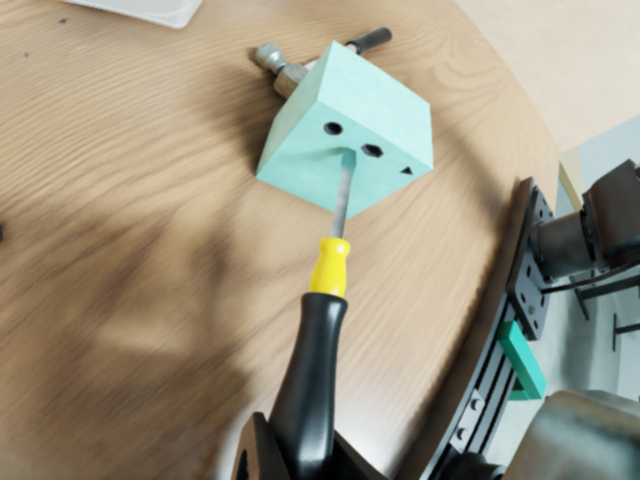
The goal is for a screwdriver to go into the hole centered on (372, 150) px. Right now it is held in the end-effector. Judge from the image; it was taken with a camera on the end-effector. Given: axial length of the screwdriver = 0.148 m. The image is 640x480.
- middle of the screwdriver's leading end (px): [350, 149]
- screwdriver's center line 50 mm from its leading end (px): [332, 252]
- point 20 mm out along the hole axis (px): [369, 185]
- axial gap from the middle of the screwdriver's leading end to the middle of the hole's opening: 1.2 mm
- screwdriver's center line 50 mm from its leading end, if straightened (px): [335, 249]
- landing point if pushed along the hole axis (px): [351, 147]

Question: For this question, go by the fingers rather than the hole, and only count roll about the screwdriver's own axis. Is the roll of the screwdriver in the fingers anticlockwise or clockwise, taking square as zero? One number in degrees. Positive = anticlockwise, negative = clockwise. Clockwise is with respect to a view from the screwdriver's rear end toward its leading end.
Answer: 5

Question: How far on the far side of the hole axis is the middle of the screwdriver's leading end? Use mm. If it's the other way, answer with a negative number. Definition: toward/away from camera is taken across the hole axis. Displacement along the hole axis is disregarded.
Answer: -0.4

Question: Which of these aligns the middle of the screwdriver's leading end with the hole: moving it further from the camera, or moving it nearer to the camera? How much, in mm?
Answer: further, 0.4 mm

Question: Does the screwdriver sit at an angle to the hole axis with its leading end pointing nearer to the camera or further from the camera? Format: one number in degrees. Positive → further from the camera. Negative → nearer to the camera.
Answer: -4

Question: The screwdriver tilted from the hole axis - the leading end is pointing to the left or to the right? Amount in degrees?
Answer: right, 1°
